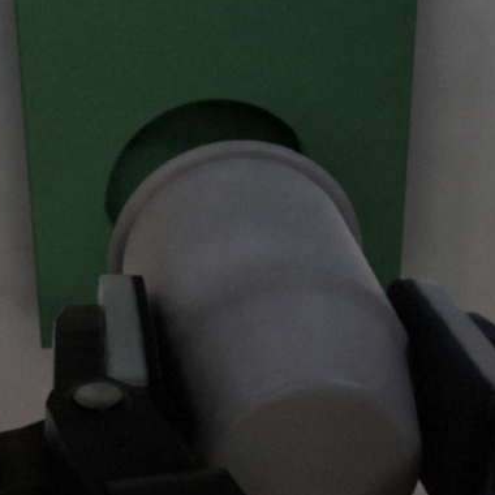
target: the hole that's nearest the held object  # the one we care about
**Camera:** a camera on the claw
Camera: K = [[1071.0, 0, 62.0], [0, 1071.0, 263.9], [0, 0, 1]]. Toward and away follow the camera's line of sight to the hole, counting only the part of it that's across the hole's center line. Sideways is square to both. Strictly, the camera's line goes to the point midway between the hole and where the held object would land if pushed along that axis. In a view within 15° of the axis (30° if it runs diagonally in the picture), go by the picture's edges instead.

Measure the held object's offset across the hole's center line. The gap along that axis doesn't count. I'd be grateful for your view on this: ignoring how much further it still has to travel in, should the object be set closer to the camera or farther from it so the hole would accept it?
farther

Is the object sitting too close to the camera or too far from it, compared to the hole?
Too close
